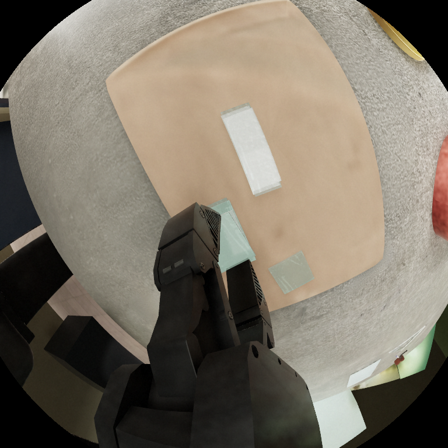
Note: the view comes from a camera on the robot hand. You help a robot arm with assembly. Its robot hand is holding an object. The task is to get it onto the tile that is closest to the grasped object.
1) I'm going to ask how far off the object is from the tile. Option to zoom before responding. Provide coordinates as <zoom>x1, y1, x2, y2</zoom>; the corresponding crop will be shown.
<zoom>160, 170, 270, 280</zoom>
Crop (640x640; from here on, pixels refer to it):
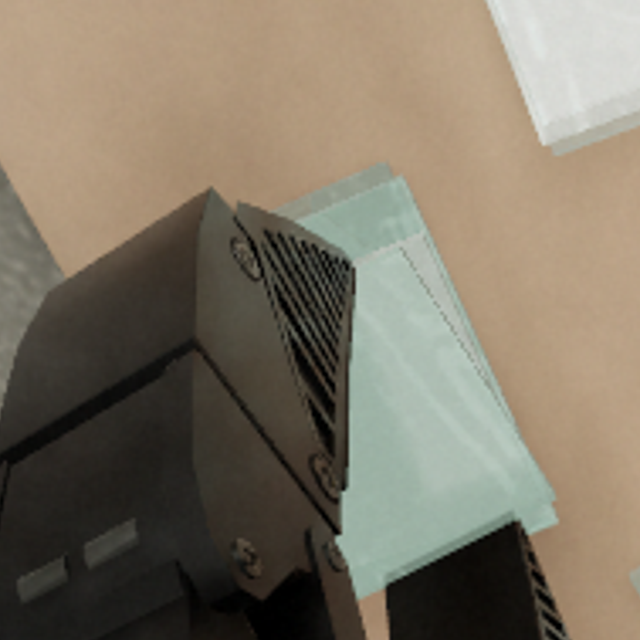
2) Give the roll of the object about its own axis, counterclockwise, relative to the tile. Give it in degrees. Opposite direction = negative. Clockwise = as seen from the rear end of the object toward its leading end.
7
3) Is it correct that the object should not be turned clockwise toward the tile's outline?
No
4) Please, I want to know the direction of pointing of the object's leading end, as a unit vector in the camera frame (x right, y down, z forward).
[-0.02, -0.38, 0.93]
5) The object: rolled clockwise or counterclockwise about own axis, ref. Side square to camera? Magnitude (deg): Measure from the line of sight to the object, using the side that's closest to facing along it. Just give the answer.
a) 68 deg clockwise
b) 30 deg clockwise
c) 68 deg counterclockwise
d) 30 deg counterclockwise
d
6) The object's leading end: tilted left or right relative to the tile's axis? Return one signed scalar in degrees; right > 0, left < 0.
-3
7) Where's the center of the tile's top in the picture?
[367, 423]
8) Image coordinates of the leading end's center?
[369, 437]
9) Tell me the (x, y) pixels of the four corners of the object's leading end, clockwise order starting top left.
[172, 378], [400, 244], [554, 489], [342, 597]
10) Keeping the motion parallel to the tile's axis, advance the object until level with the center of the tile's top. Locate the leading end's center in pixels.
[370, 424]
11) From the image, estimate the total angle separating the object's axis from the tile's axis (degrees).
3 deg
